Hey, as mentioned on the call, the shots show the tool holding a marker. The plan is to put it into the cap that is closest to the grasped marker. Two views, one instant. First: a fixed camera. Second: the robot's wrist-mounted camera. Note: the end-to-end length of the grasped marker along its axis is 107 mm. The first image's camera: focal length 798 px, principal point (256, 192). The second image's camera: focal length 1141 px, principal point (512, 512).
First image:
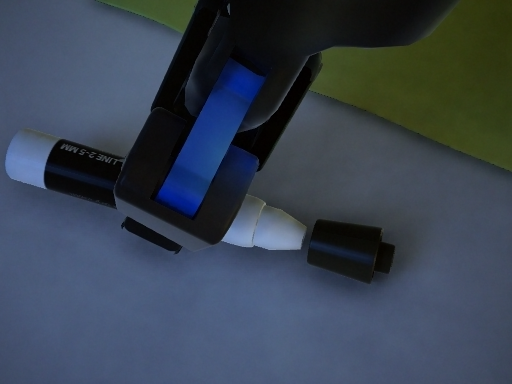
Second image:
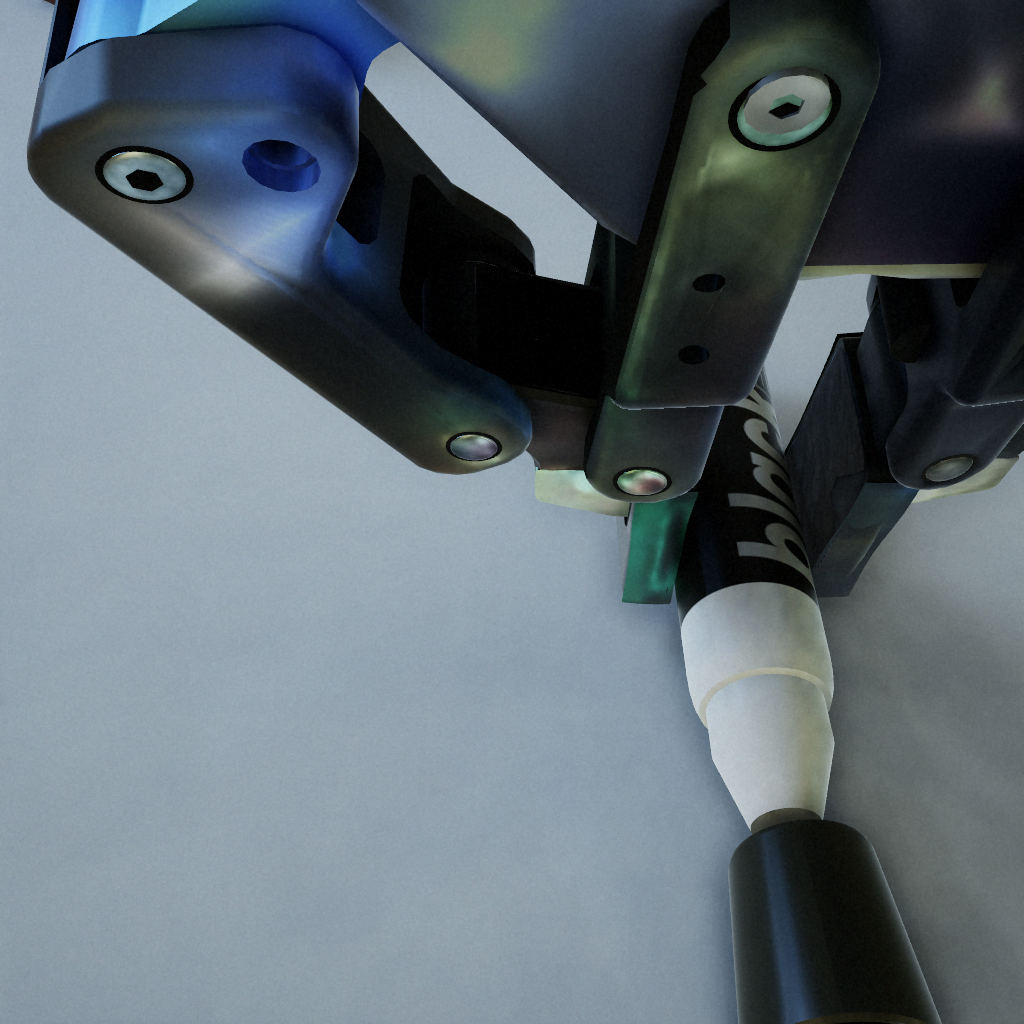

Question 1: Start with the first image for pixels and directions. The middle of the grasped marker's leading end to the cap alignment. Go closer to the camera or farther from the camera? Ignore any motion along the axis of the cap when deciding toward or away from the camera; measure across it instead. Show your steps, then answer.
The first image: leading end at (303, 238), cap at (312, 241)
The second image: leading end at (786, 826), cap at (800, 860)
Let g be the gap along the axis, d the offset away from the first image's camera, and s the offset downward in the first image
s ≈ -0.3 mm
In the first image it looks 3.3 mm out along the axis: 0.99 g - 0.11 d = 3.3
In the second image it looks -0.7 mm across the axis (right is positive): 0.38 d - 0.92 s = -0.7
Solving: g = 3.0 mm, d = -2.6 mm
Answer: Farther
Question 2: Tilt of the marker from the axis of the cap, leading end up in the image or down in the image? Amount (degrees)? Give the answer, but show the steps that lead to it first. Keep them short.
Leading end at (303, 238)
50 mm back along its center line: (166, 197)
If it were straight, that would be at (166, 206)
The difference has a component of 8.5 px up in the image
At about 2.84 px/mm, that's 8.5 / 2.84 = 3.0 mm
Its tail end leans asin(3.0 / 50) = 3° that way, so its leading end points down in the image
Answer: Down, 3 deg
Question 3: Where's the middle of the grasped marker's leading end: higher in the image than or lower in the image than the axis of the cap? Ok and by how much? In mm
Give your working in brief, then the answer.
Leading end at (303, 238), cap at (312, 241)
Gap along the axis ≈ 3.1 mm
Pushed straight in, it lands at (312, 240)
Its miss has a component of 0.8 px up in the image
Scale that way ≈ 2.92 px/mm
Offset = 0.8 / 2.92 = 0.3 mm
Answer: Higher, 0.3 mm
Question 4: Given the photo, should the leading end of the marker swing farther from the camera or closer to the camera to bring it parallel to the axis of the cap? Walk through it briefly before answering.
Leading end at (303, 238)
50 mm back along its center line: (166, 197)
If it were straight, that would be at (166, 206)
The difference has a component of 2.4 px closer to the camera
At about 0.85 px/mm, that's 2.4 / 0.85 = 2.8 mm
Its tail end leans asin(2.8 / 50) = 3° that way, so its leading end points farther from the camera
Answer: Closer
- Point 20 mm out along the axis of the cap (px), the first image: (257, 228)
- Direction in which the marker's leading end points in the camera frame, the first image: [0.95, 0.28, -0.14]
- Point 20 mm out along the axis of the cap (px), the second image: (768, 718)
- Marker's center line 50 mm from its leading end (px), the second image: (729, 510)
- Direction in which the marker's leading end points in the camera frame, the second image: [0.00, 0.71, -0.70]
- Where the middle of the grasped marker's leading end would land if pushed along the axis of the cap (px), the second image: (791, 849)
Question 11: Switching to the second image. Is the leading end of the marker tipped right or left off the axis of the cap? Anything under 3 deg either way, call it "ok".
ok
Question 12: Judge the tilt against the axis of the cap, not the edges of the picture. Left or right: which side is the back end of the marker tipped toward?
Right
